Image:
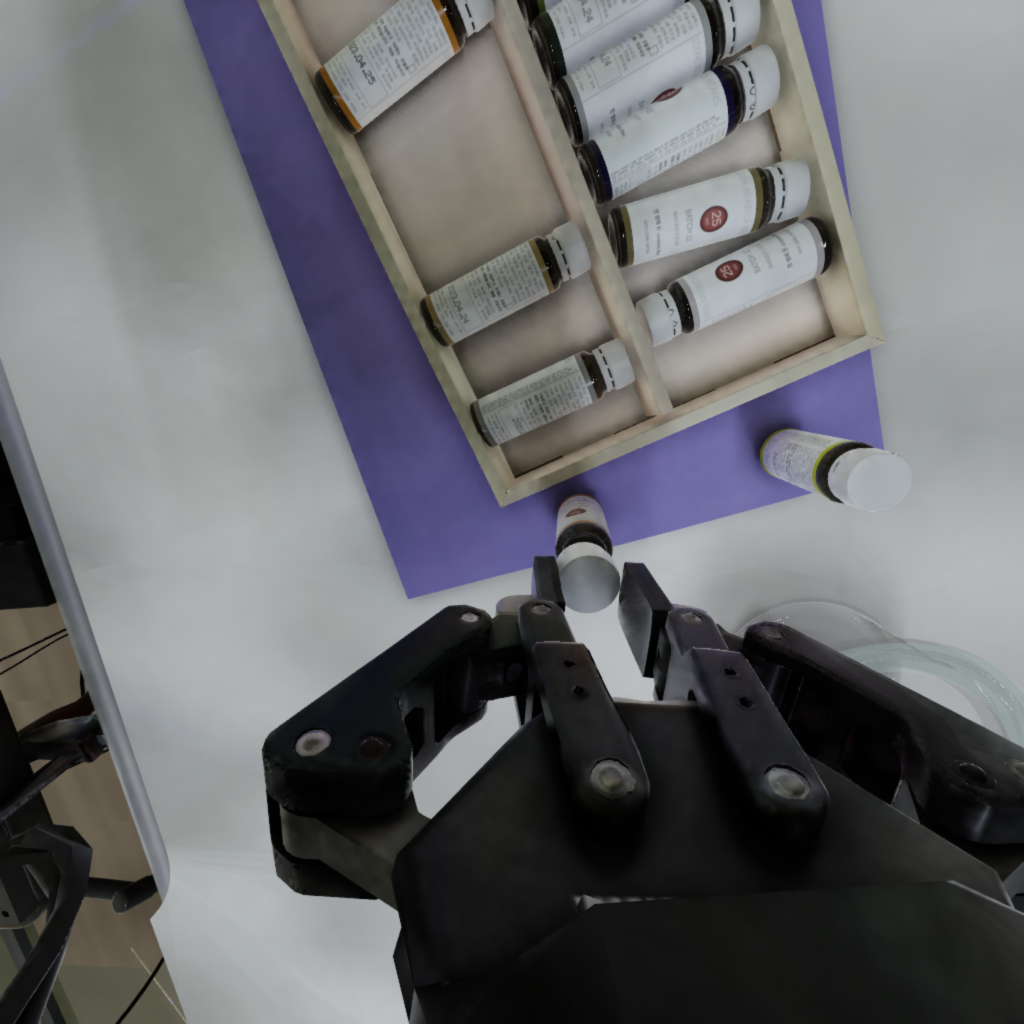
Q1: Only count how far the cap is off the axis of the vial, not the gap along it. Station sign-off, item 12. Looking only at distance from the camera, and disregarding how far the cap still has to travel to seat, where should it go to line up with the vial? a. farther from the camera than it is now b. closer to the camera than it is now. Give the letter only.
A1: a
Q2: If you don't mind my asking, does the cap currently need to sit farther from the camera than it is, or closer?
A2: farther
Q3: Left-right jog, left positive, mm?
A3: -1.0 mm
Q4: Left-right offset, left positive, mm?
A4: 1.0 mm
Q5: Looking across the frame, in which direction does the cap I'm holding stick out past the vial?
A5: To the left.
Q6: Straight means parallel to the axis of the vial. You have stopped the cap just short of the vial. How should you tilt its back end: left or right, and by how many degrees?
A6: Left, 6°
